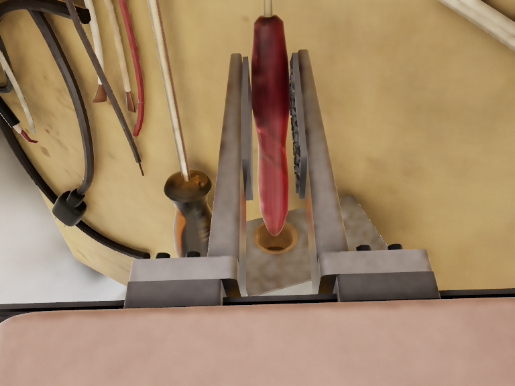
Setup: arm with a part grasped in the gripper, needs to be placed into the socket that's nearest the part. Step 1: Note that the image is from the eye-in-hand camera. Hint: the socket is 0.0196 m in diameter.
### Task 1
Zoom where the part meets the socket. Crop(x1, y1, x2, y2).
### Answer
crop(180, 180, 330, 330)
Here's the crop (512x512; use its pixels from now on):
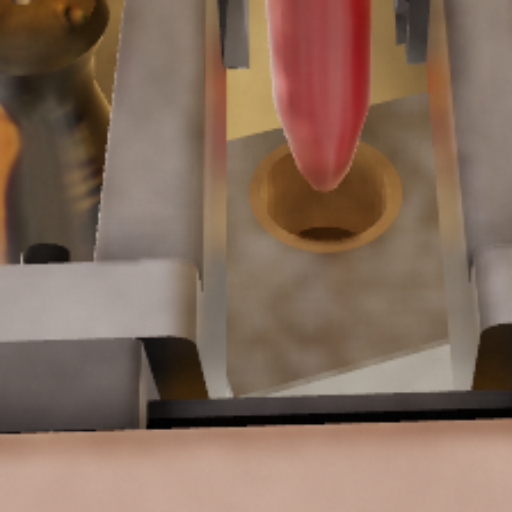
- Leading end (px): (324, 182)
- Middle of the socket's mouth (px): (325, 191)
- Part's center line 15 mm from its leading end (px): (322, 108)
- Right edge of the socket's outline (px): (389, 191)
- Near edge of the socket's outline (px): (325, 242)
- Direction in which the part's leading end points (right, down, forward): [0.05, 0.76, 0.65]
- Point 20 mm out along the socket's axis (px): (324, 100)

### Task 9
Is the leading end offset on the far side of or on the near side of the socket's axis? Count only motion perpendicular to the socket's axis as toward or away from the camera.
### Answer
Near side

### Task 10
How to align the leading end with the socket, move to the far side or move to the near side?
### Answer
Far side

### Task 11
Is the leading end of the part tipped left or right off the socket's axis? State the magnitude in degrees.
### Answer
1° right

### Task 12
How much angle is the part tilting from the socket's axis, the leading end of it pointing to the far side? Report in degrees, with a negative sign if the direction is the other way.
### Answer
-4
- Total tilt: 4°
